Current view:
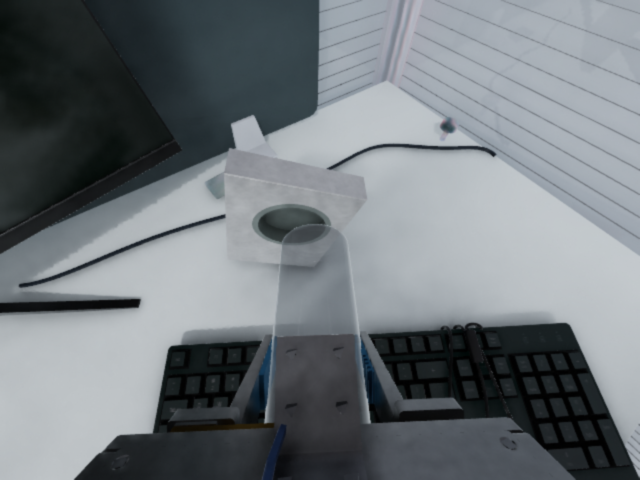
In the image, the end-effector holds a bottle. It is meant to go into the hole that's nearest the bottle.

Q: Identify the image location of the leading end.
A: (314, 242)
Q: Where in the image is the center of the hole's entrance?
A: (292, 227)
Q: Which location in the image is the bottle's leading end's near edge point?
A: (316, 222)
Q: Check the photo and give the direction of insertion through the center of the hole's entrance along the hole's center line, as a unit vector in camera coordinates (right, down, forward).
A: [-0.04, -0.88, 0.47]
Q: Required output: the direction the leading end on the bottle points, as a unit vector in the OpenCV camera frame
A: [-0.02, -0.80, 0.61]
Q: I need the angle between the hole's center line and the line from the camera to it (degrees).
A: 59
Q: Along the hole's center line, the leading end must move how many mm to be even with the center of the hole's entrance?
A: 14.0 mm
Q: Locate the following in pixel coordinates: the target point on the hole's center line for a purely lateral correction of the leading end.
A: (292, 240)
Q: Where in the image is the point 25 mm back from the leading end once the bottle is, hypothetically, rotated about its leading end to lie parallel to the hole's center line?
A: (315, 267)
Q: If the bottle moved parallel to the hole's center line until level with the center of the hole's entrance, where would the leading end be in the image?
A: (314, 230)
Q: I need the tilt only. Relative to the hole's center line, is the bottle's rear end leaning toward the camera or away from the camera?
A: toward
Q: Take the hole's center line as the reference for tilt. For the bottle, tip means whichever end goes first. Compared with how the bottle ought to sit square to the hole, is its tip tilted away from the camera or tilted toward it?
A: Away from the camera
